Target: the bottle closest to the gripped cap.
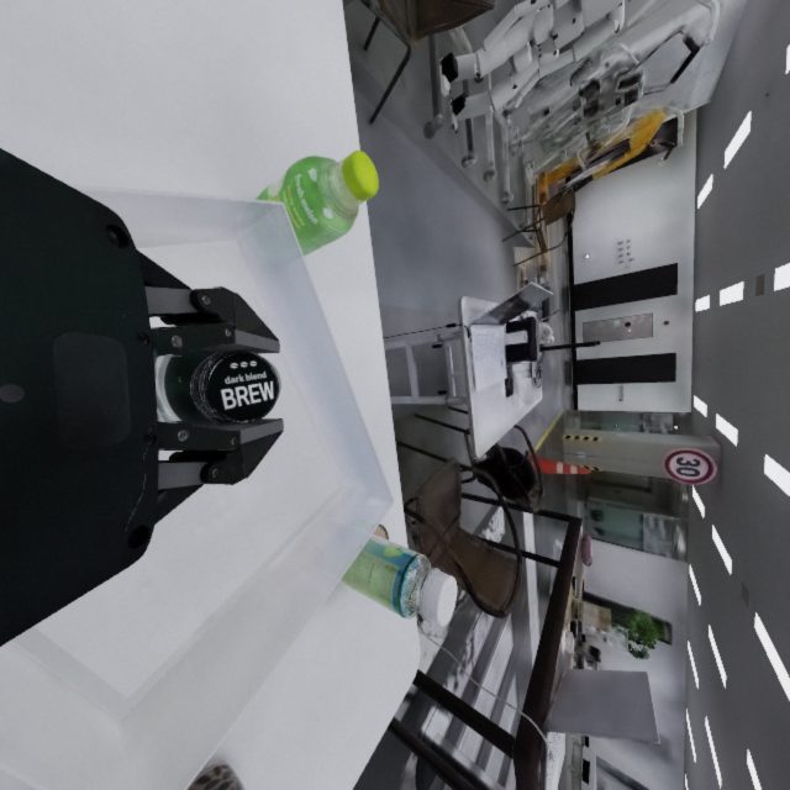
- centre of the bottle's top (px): (254, 383)
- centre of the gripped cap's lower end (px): (230, 387)
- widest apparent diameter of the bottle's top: 59 px
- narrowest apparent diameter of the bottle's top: 56 px
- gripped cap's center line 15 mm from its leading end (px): (244, 387)
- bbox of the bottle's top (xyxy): [224, 354, 281, 411]
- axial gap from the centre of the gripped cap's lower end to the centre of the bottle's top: 3.0 mm
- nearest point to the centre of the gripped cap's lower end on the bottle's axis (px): (257, 383)
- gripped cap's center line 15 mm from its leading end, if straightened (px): (243, 386)
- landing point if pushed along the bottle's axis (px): (227, 387)

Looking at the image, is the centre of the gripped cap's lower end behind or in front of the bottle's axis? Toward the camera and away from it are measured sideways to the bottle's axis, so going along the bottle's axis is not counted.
in front

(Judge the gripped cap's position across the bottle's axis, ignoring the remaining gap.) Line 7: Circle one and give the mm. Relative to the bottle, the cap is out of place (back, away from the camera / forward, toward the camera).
Forward, toward the camera, 15.0 mm

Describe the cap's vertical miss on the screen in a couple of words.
Too far down

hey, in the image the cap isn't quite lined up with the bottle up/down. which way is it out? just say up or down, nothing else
down

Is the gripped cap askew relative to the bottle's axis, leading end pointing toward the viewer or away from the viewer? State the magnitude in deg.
toward, 1.4°
